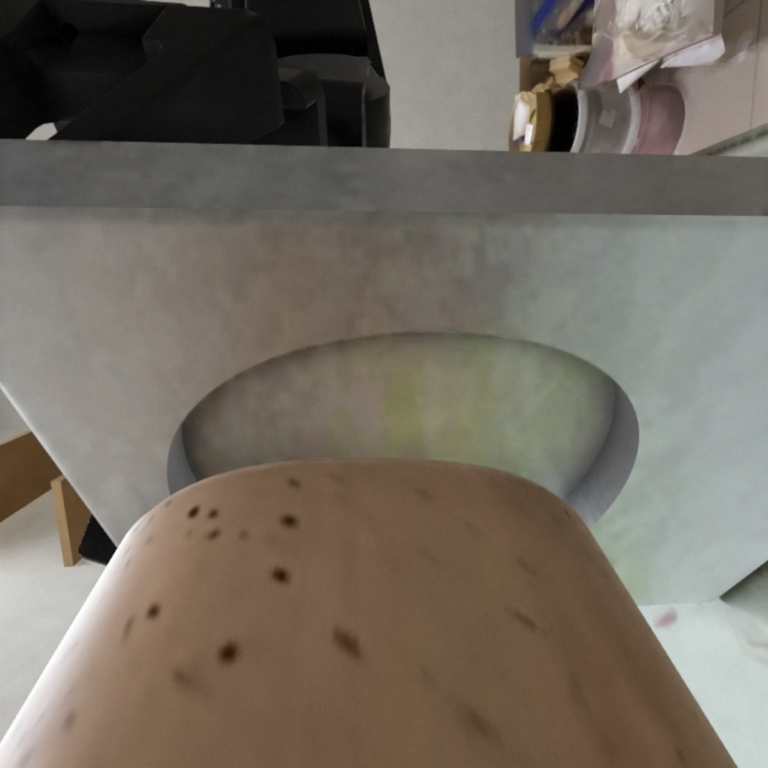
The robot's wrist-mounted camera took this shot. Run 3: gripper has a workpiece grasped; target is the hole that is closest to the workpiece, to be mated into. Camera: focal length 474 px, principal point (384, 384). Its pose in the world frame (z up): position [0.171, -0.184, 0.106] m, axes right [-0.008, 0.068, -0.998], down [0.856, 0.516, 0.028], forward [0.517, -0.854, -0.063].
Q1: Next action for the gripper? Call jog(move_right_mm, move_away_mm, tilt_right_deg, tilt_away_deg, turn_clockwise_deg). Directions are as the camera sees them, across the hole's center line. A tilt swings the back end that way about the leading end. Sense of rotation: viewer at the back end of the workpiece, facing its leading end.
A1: jog(9.0, -3.0, 1, 2, 0)
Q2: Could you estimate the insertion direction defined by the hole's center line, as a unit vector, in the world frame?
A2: [-0.23, -0.97, 0.00]
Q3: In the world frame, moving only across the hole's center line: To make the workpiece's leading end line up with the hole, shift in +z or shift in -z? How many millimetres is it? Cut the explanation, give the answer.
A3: -z, 9 mm
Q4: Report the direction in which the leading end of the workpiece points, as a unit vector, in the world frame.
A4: [-0.20, -0.98, -0.02]
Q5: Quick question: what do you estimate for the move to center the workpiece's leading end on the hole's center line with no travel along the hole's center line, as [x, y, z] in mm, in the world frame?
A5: [-3.4, 0.8, -8.8]
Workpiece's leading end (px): (361, 584)
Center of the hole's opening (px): (405, 506)
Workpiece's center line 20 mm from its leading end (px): (363, 720)
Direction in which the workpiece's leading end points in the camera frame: [-0.05, -0.68, 0.73]
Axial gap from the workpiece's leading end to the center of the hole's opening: 13 mm
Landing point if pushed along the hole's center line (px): (359, 518)
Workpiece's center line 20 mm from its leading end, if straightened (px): (366, 721)
